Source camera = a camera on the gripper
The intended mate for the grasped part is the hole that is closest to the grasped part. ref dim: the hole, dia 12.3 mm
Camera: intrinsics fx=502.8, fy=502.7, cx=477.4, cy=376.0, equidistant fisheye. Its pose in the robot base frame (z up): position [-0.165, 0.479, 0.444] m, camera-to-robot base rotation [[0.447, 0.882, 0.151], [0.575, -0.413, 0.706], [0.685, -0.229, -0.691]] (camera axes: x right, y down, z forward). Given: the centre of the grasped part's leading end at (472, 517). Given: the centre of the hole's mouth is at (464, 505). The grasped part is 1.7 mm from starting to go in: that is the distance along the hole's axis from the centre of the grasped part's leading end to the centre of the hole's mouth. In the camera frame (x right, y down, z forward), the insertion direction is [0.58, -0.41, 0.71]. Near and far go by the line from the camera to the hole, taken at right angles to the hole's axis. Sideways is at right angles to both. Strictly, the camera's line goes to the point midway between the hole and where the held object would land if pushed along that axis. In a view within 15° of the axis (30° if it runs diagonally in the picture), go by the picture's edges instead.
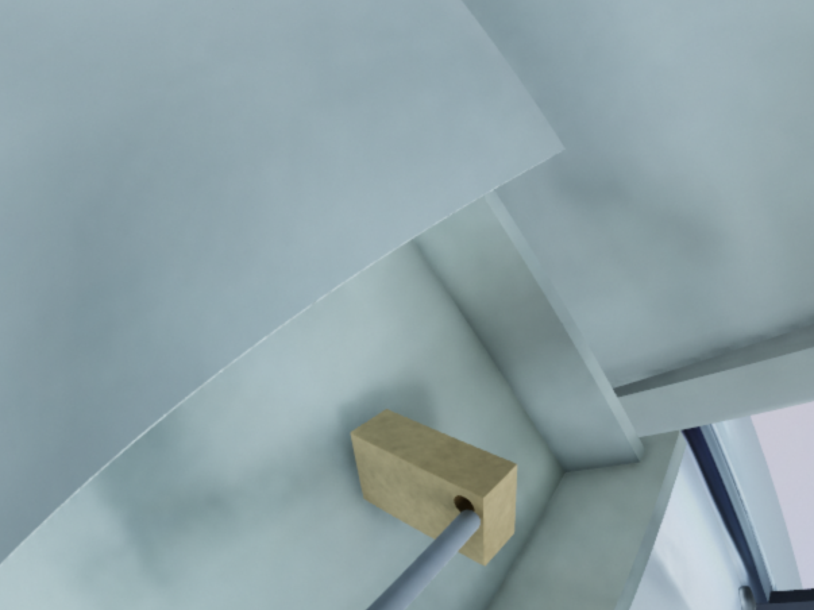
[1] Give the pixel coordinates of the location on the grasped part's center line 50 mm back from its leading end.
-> (409, 584)

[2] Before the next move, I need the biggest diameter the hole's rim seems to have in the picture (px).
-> 26 px

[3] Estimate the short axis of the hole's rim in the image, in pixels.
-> 14 px

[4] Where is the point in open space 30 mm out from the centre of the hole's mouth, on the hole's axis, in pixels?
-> (424, 543)

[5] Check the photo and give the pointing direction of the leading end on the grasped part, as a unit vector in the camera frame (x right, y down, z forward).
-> [0.51, -0.38, 0.77]

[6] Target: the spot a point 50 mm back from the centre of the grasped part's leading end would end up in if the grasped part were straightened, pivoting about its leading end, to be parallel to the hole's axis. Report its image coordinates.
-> (403, 584)

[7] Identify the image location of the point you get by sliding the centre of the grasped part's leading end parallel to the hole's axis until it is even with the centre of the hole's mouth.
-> (474, 515)

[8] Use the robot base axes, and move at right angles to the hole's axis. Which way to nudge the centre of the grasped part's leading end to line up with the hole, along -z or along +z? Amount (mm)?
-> -z, 3 mm

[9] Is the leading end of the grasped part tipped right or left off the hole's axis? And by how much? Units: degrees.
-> Left, 2°

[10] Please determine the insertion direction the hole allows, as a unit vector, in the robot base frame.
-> [0.00, 1.00, 0.00]

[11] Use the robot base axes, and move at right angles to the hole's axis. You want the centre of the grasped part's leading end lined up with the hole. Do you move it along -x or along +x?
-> -x

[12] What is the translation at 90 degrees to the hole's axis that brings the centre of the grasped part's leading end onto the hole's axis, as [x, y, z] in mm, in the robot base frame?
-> [-5.8, 0.0, -3.3]

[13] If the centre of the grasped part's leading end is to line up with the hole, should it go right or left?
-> Left

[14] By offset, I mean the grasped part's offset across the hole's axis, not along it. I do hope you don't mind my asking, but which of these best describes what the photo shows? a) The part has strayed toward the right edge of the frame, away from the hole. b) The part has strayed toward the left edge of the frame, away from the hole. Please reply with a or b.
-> a

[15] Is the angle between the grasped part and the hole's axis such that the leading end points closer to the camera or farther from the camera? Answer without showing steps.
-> Farther

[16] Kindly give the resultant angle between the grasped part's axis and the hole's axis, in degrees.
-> 5°

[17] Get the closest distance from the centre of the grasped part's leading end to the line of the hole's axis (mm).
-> 7 mm
